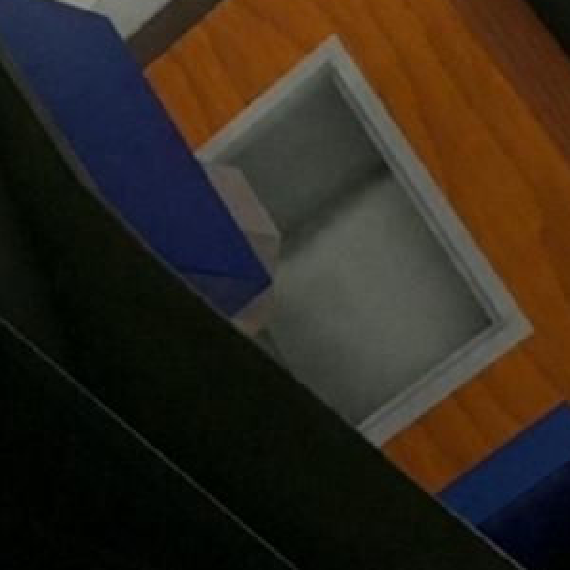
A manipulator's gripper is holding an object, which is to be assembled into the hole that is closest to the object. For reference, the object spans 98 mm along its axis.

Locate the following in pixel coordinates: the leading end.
x=187, y=264
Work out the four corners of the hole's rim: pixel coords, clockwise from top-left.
x=107, y=253, x=328, y=65, x=501, y=324, x=251, y=512
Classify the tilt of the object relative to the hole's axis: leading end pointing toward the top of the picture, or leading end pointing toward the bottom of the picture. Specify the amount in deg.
Up, 1 deg
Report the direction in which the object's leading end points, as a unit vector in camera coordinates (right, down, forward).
[0.58, 0.16, 0.80]
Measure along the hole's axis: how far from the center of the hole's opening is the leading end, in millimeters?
16 mm
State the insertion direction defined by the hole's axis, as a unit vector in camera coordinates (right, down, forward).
[0.59, 0.18, 0.78]
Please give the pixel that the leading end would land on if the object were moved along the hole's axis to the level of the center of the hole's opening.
x=270, y=281
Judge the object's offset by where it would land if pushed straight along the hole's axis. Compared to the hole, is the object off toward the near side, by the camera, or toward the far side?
Toward the far side, 2 mm.
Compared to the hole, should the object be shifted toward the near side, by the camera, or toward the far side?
Toward the near side, 2 mm.
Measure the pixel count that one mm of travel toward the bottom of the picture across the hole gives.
9.7
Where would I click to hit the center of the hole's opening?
x=290, y=286
